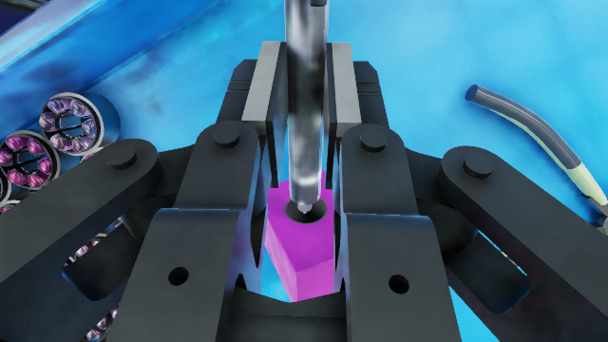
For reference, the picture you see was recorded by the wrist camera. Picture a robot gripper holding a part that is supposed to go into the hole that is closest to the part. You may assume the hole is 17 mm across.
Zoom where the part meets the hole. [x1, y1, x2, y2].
[210, 120, 370, 280]
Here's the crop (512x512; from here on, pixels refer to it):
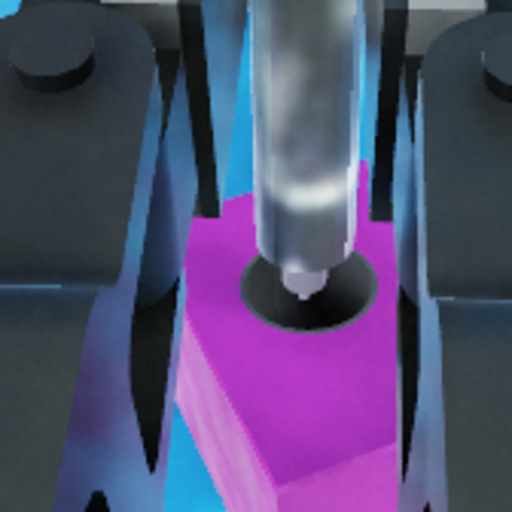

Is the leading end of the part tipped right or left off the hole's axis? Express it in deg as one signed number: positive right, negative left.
-1

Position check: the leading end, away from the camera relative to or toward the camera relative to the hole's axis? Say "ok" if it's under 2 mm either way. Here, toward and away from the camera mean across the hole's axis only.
toward

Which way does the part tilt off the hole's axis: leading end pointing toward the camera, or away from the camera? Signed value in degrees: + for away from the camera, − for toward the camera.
1

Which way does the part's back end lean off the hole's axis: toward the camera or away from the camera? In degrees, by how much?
toward, 1°
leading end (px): [304, 298]
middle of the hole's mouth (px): [308, 283]
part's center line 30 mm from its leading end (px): [306, 103]
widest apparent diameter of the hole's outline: 128 px
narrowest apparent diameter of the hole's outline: 89 px
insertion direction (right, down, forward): [0.01, 0.79, 0.61]
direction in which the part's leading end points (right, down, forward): [0.00, 0.78, 0.63]
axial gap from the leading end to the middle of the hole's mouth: 5 mm
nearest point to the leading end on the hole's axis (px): [308, 256]
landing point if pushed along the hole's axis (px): [304, 325]
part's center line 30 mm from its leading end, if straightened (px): [301, 101]
